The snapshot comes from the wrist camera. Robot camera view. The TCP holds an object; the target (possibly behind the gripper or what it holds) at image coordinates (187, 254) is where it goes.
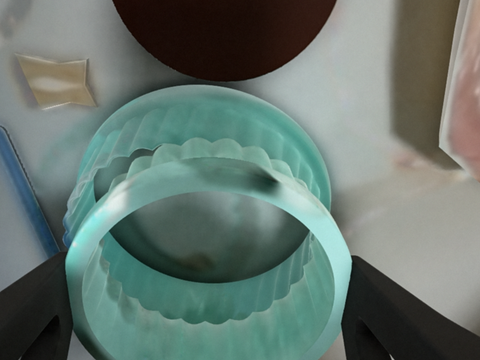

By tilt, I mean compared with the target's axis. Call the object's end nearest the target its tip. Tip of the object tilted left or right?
Left

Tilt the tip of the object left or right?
Right

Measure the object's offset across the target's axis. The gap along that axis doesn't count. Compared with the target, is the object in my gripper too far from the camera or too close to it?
It's too close to the camera.

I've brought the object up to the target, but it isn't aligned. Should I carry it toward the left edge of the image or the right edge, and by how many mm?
The left edge, 5 mm

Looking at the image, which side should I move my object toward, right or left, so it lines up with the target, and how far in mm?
Left, 5 mm

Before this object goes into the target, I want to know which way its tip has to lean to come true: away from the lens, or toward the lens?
Toward the lens

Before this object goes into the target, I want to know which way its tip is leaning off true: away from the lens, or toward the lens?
Away from the lens

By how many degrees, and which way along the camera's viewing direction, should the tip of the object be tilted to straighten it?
4° toward the camera
